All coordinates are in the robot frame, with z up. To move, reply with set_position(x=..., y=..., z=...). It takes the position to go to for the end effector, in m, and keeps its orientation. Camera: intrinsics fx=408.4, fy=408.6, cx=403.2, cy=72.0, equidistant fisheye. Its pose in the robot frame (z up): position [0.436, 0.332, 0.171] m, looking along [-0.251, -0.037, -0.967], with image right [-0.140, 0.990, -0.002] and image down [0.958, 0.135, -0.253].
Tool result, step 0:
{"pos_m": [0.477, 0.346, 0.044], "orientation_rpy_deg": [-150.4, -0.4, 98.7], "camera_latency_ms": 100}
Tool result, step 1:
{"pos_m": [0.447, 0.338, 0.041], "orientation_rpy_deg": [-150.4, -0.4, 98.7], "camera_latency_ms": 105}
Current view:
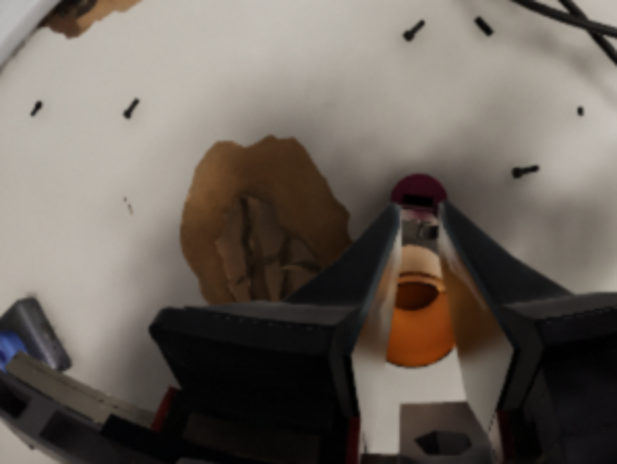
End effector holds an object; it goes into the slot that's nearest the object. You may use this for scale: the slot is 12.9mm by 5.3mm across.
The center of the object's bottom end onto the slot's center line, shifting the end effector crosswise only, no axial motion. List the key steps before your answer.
Now at [0.447, 0.338, 0.041]
Move by [-0.006, 0.001, 0.000]
x: 0.447 - 0.006 = 0.441
y: 0.338 + 0.001 = 0.339
z: 0.041 + 0.000 = 0.041
Answer: set_position(x=0.441, y=0.339, z=0.041)
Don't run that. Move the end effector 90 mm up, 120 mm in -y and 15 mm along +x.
set_position(x=0.462, y=0.218, z=0.131)
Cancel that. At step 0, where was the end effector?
[0.477, 0.346, 0.044]
